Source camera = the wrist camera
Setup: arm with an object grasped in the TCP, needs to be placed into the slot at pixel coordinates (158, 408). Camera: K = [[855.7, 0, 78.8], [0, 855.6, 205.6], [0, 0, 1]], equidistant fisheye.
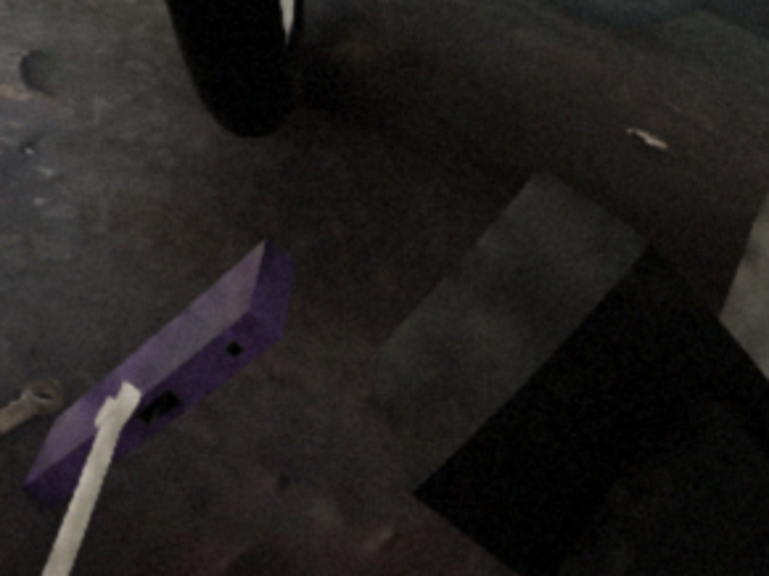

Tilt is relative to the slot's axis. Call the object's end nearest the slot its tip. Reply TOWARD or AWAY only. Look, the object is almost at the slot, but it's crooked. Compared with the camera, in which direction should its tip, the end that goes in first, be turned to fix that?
TOWARD
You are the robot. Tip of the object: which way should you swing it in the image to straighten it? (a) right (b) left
a
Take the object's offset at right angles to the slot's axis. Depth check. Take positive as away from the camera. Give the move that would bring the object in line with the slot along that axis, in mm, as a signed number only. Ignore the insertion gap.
+10.5
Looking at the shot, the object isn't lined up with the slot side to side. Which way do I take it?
Right
